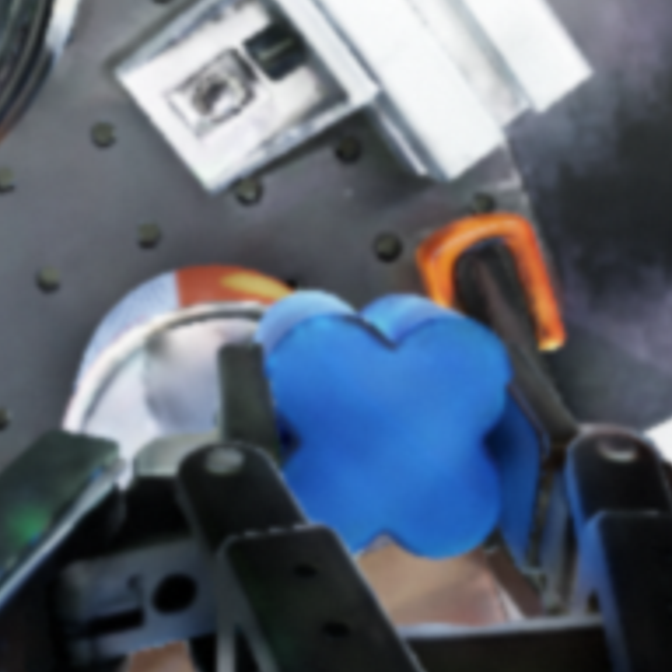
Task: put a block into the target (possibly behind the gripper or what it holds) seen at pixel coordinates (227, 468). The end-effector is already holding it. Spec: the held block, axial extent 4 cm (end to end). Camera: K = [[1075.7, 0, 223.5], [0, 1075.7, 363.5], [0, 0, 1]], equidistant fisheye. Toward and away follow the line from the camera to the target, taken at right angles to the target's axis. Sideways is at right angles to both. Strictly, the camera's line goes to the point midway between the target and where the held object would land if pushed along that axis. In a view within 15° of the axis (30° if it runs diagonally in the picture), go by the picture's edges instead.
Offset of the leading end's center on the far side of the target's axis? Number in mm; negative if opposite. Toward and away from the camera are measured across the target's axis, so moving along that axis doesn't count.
-6

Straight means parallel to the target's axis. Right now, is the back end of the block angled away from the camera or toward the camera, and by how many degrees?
Toward the camera, 5 degrees

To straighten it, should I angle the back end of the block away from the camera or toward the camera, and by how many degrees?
Away from the camera, 5 degrees

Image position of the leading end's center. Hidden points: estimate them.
x=353, y=393

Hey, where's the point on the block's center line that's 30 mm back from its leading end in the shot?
x=379, y=426

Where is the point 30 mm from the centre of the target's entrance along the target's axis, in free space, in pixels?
x=241, y=526

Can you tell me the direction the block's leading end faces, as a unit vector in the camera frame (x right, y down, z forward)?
[-0.01, -0.15, 0.99]

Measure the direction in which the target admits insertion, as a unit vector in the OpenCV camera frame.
[-0.07, -0.22, 0.97]

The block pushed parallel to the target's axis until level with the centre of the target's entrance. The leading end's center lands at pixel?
x=346, y=383
